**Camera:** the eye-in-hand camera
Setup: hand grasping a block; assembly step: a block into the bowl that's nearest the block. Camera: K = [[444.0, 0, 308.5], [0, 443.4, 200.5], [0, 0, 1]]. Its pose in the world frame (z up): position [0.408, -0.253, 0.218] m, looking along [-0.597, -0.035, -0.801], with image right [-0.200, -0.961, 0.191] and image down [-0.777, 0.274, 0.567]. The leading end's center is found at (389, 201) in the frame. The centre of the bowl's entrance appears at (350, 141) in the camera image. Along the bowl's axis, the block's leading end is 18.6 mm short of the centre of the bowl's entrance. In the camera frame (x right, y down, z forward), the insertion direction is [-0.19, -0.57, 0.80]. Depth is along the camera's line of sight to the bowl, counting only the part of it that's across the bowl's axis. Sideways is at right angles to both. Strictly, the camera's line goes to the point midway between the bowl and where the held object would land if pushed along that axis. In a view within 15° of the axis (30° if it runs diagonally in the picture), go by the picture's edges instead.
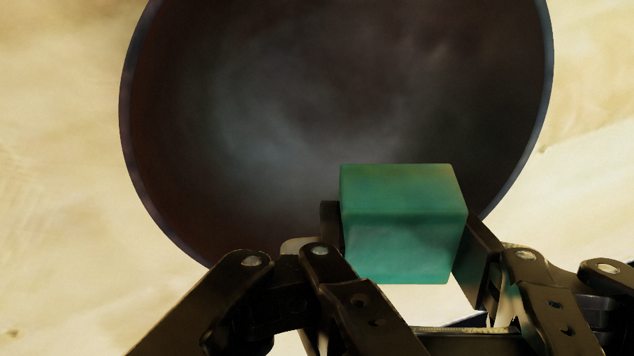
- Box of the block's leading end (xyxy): [336, 161, 451, 234]
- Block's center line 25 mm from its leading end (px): (399, 249)
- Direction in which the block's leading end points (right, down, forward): [0.01, -0.67, 0.75]
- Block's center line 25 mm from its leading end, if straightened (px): (414, 242)
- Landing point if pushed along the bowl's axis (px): (374, 175)
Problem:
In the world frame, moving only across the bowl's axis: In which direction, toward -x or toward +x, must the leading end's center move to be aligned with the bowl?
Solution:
+x
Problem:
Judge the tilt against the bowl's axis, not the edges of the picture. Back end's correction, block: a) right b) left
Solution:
a
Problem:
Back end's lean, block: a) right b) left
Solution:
b
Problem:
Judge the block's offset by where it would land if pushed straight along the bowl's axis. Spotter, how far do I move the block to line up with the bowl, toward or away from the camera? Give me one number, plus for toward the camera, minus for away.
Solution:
+20.4 mm
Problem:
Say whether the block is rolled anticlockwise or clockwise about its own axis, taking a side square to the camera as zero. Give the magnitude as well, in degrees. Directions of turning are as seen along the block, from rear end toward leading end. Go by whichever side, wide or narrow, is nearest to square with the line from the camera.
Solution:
Clockwise, 14.1°
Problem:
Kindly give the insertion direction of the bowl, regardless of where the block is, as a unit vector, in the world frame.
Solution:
[0.00, 0.00, -1.00]
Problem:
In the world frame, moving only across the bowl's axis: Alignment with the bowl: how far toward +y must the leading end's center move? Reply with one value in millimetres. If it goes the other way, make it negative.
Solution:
7.5
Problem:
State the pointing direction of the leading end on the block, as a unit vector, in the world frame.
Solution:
[0.07, -0.22, -0.97]
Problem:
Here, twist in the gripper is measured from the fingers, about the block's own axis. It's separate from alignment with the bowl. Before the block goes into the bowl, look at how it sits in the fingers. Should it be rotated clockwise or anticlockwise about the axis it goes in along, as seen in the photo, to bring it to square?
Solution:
It should be rotated clockwise.
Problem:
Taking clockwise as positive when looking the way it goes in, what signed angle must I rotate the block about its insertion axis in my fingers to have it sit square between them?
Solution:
2.3°
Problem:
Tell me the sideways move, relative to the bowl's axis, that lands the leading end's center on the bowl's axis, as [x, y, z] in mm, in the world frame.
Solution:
[19.0, 7.5, 0.0]
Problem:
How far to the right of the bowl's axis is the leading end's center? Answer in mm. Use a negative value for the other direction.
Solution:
1.3
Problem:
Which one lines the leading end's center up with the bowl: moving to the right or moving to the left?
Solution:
Left
